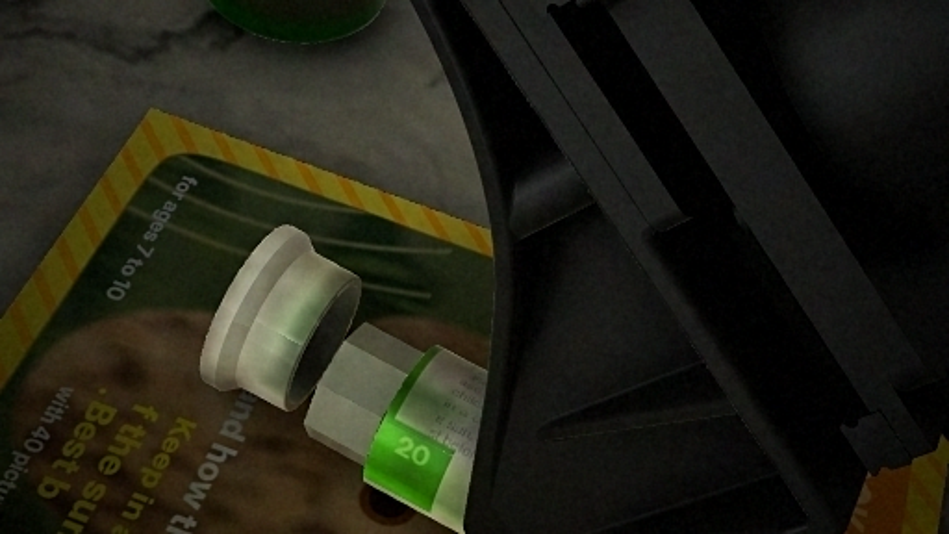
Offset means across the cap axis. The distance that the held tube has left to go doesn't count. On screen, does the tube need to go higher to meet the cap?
Yes
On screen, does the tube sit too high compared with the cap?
No
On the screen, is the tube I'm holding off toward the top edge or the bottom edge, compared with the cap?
bottom
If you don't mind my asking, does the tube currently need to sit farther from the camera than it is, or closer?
farther
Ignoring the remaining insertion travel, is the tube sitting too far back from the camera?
No.
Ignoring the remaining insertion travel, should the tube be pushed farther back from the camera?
Yes.
